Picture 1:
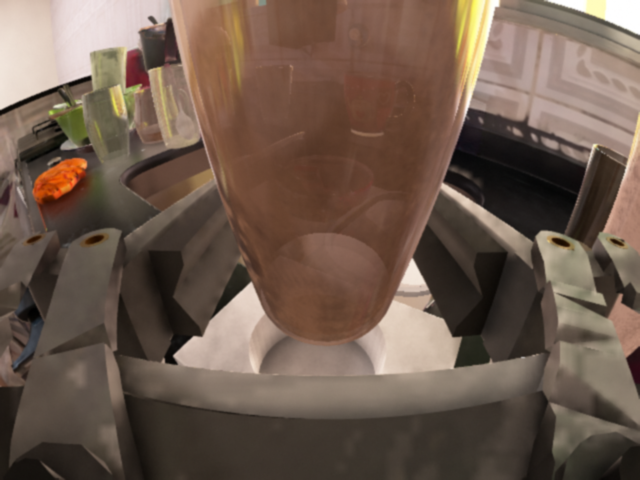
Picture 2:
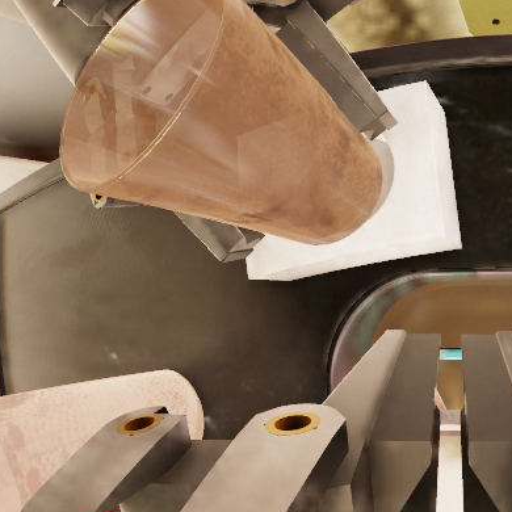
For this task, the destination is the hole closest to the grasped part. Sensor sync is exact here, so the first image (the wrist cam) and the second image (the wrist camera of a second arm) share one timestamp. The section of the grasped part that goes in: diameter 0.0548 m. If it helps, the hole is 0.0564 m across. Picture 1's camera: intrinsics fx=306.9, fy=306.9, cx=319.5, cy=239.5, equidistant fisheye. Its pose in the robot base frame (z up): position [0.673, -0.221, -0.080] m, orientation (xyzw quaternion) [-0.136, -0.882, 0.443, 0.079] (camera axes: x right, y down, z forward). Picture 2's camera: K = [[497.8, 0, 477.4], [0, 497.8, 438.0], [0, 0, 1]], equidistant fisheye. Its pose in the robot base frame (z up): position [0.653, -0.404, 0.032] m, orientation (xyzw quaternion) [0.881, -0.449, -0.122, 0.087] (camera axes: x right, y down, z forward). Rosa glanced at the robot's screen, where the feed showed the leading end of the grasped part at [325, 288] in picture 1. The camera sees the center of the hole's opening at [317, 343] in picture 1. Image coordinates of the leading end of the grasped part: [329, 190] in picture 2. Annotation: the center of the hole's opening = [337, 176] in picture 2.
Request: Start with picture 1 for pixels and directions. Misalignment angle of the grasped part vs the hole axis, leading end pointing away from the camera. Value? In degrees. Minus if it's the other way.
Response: 9.2
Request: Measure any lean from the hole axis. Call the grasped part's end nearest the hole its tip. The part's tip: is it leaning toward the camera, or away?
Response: away
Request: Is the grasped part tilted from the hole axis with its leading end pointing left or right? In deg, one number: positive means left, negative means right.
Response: -0.6
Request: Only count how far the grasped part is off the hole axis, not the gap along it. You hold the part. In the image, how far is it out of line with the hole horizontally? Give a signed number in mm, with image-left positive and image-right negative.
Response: -2 mm
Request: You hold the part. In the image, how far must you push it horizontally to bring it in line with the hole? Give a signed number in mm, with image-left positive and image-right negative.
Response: +2 mm
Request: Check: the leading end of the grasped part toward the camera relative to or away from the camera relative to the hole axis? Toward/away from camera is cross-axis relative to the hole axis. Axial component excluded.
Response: away
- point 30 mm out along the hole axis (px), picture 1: [318, 294]
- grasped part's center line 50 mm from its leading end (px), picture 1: [328, 181]
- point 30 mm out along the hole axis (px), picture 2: [308, 160]
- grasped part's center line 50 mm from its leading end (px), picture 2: [261, 147]
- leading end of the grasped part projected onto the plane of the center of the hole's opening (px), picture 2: [347, 198]
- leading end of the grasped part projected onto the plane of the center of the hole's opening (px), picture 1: [324, 320]
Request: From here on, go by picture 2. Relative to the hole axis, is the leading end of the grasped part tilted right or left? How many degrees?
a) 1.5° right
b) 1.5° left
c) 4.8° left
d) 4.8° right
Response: d
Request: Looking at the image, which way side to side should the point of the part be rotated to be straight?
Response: Left
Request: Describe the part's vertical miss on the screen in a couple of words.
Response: Too far down
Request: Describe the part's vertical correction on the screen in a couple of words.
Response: Move it up
